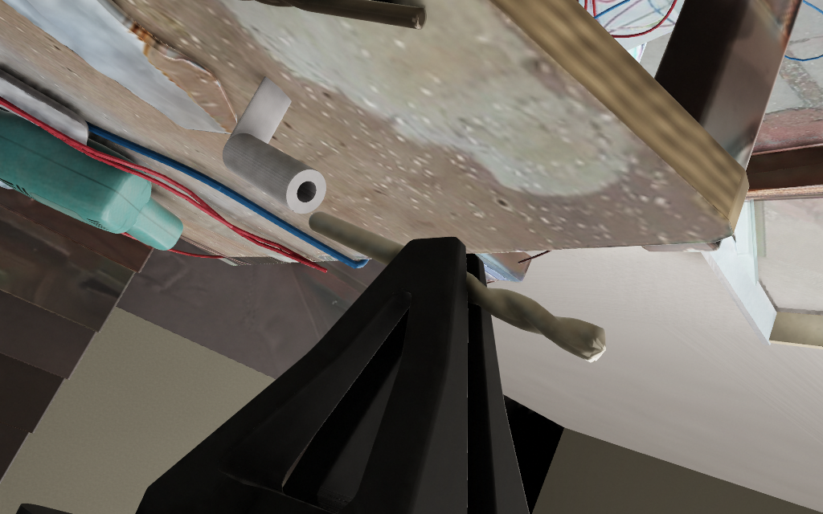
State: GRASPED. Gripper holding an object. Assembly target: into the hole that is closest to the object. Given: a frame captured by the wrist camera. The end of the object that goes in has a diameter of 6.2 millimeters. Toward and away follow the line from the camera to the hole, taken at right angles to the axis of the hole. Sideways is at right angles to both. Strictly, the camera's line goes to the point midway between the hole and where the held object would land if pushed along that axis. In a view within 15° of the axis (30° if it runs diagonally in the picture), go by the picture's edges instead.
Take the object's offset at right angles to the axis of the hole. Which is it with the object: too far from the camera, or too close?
Too close to the camera, 8.2 mm.
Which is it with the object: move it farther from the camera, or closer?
Move it farther from the camera, 8.2 mm.
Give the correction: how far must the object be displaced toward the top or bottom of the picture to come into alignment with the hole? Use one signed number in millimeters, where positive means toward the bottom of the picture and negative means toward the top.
-5.8 mm
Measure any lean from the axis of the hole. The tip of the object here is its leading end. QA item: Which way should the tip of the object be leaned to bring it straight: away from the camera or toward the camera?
The tip should be leaned 10° toward the camera.
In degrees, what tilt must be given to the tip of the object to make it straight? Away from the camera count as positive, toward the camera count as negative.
-10°
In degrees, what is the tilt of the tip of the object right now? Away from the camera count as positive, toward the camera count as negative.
+10°
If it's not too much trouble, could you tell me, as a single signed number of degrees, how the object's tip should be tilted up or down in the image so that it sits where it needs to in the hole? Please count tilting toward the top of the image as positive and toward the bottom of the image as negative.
+5°
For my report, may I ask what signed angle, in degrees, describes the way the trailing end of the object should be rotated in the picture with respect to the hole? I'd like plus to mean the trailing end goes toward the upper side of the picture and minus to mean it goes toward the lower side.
-5°
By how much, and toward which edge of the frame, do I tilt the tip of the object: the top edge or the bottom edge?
5° toward the top edge
